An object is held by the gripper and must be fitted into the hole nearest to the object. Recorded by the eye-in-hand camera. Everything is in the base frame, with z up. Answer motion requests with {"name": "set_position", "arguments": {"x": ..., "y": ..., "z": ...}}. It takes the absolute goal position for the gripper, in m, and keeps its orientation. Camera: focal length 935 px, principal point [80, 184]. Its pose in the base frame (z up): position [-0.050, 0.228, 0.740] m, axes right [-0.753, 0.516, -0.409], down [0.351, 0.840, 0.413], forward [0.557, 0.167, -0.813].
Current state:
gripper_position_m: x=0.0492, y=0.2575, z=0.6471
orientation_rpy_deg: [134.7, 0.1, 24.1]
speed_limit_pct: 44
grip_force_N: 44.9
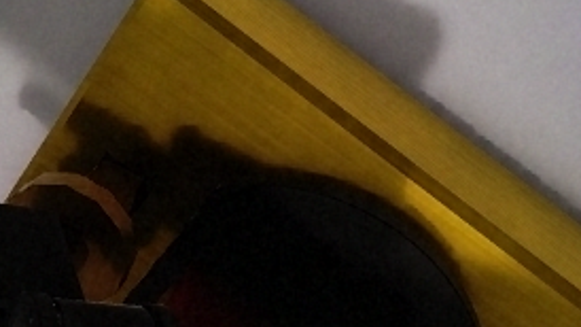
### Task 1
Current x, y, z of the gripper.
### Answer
x=0.0492, y=0.2575, z=0.6471
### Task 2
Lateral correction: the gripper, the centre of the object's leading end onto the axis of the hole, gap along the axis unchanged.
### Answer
{"name": "set_position", "arguments": {"x": 0.0521, "y": 0.2588, "z": 0.6471}}
